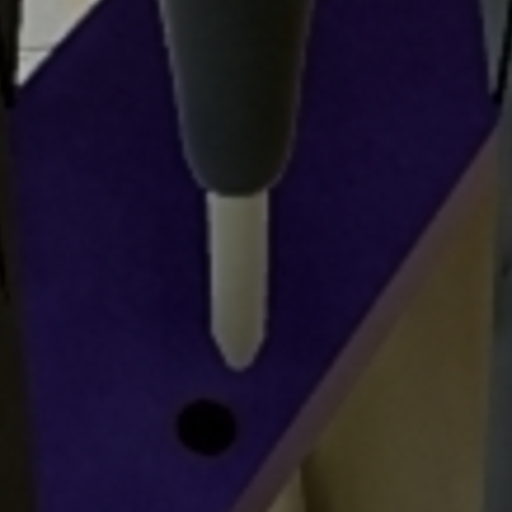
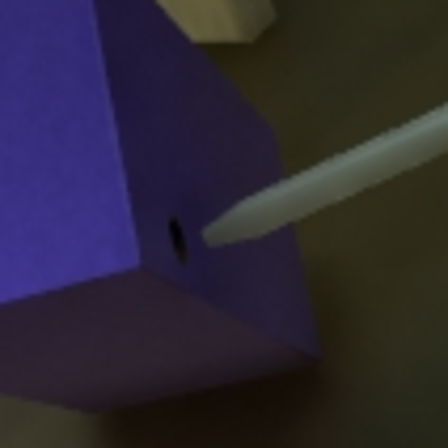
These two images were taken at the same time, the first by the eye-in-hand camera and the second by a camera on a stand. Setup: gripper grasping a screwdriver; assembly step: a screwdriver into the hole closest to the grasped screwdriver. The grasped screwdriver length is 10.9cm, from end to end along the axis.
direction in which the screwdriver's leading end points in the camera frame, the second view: [-0.78, 0.35, 0.51]
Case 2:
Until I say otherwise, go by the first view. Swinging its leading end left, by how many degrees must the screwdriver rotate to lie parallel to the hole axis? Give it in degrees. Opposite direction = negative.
+9
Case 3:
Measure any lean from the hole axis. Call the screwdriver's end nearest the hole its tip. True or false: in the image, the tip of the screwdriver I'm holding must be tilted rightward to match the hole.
False
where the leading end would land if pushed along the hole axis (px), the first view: (235, 366)
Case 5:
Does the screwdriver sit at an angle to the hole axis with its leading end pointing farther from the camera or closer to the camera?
farther
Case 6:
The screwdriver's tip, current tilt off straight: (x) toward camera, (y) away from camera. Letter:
y
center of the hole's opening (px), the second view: (178, 240)
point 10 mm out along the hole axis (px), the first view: (224, 378)
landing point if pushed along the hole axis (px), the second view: (193, 242)
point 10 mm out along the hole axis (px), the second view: (259, 218)
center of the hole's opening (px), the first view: (206, 427)
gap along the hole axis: 0.0017 m
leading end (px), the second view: (206, 238)
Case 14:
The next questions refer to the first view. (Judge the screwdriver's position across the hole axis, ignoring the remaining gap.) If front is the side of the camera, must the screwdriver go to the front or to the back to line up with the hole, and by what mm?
To the front, 7.1 mm.
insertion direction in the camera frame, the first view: [-0.11, 0.46, 0.88]
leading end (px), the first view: (239, 358)
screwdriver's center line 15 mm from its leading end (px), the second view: (319, 187)
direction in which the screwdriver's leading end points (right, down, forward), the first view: [0.07, 0.44, 0.90]
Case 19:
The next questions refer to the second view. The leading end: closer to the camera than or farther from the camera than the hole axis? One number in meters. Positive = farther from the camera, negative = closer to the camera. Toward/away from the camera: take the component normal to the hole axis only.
+0.0071
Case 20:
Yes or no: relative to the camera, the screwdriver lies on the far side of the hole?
Yes
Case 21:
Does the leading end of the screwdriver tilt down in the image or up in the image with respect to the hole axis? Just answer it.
down
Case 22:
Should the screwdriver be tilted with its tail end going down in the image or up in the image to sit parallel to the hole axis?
down
